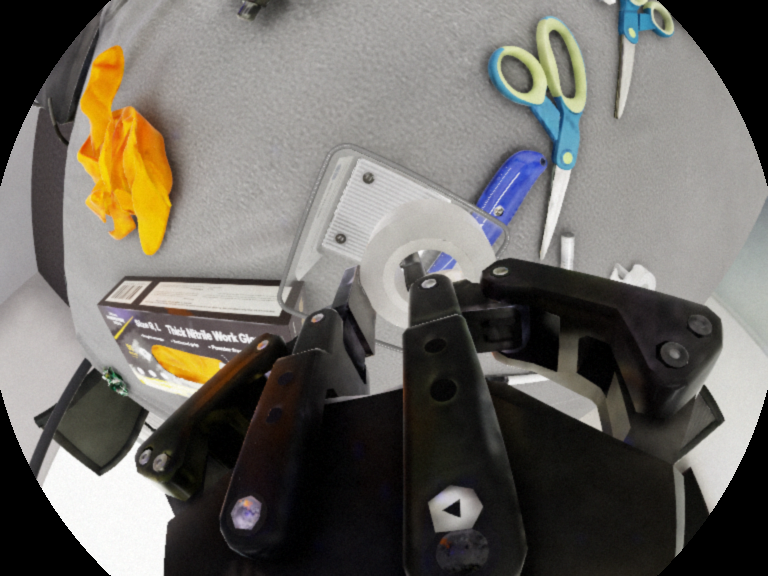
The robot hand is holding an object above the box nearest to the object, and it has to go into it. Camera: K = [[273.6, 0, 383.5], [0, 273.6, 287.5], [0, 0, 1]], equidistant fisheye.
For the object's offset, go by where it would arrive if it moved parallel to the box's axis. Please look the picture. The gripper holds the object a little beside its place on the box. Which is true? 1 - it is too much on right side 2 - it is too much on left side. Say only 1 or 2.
1

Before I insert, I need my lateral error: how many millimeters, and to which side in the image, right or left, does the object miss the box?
19.8 mm, right

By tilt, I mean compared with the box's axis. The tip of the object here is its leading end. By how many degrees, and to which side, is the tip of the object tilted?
7.3° to the right

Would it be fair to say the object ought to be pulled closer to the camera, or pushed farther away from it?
pushed

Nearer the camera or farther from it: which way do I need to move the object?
Farther from it.
